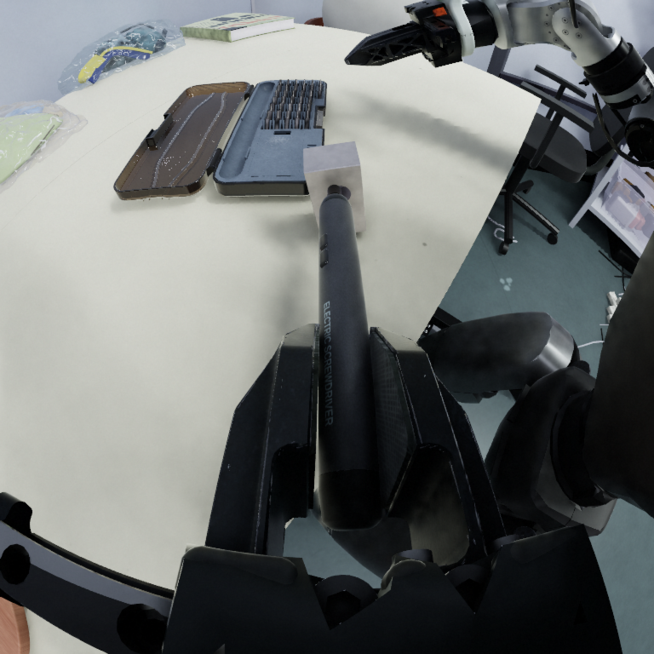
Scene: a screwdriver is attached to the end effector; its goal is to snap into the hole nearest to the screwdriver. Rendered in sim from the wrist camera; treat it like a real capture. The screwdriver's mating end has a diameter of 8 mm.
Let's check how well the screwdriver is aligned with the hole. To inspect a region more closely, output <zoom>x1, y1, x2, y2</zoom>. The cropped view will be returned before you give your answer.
<zoom>290, 150, 390, 250</zoom>
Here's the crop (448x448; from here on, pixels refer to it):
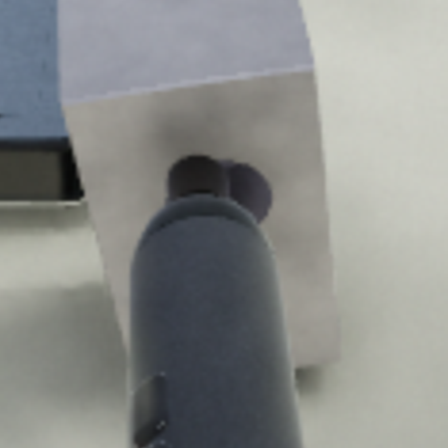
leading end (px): x=197, y=180
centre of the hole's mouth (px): x=219, y=201
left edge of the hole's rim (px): x=165, y=207
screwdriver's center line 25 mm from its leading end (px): x=204, y=282
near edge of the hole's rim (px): x=214, y=160
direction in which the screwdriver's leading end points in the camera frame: [-0.01, -0.78, 0.63]
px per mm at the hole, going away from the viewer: 5.9
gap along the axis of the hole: 2 mm
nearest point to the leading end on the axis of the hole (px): x=220, y=210
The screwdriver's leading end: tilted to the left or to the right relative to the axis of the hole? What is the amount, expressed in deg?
1 degree right
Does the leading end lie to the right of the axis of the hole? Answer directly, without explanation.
no
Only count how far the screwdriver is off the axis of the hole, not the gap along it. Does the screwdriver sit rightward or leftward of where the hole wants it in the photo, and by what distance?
Leftward, 2 mm
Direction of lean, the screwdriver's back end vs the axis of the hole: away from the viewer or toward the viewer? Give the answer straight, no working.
toward
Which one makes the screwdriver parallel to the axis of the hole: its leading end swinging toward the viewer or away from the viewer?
toward
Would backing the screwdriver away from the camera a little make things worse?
No
